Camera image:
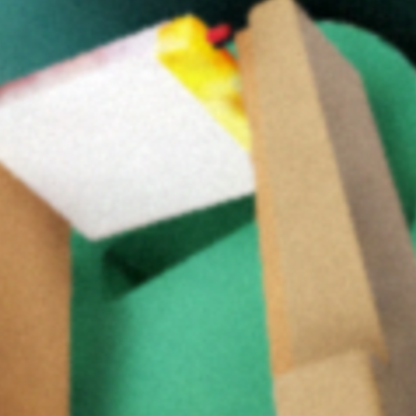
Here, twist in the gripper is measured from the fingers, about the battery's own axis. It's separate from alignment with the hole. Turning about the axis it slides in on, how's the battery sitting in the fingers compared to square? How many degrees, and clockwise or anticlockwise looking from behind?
7 degrees clockwise

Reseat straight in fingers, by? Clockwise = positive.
-7°

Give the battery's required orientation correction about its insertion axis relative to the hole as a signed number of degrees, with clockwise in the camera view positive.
-14°

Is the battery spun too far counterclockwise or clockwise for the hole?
Clockwise

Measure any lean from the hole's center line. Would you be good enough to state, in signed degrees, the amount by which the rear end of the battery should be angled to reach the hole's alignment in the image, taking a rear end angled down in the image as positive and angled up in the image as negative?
+3°

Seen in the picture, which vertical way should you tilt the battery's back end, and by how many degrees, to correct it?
Down, 3°

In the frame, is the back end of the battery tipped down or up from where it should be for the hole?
up
